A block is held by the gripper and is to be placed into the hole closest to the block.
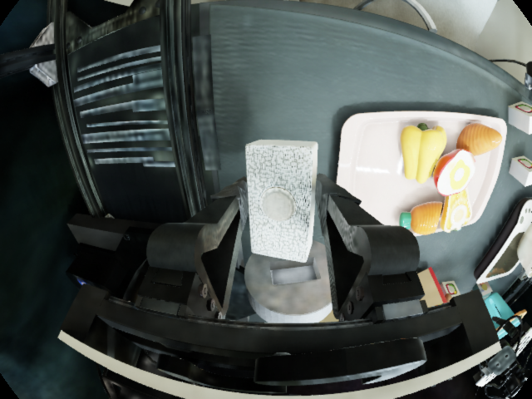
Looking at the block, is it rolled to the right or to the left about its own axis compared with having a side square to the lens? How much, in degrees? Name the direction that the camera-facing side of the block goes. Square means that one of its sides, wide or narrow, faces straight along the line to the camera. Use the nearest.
15 degrees left
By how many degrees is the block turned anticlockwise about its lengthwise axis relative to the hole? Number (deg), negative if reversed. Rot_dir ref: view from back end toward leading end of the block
-25
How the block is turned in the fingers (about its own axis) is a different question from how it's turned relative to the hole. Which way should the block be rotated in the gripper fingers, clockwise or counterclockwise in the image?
Counterclockwise
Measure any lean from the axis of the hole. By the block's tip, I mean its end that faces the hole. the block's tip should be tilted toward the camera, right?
no
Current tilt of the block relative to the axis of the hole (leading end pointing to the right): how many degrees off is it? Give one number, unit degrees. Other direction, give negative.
1
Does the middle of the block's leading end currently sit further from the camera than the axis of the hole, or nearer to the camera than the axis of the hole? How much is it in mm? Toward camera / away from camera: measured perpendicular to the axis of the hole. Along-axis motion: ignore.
13 mm nearer
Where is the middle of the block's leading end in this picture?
(282, 249)
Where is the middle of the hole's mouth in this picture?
(294, 270)
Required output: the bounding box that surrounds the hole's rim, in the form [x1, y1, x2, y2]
[269, 256, 321, 285]
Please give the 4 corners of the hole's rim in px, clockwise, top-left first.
(269, 261), (314, 256), (321, 278), (272, 285)
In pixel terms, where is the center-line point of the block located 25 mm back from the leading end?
(282, 215)
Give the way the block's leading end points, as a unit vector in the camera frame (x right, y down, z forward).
[0.02, 0.92, 0.39]
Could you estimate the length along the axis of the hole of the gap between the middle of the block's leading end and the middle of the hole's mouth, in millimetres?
40
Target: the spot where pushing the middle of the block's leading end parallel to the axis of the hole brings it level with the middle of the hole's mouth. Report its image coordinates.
(281, 282)
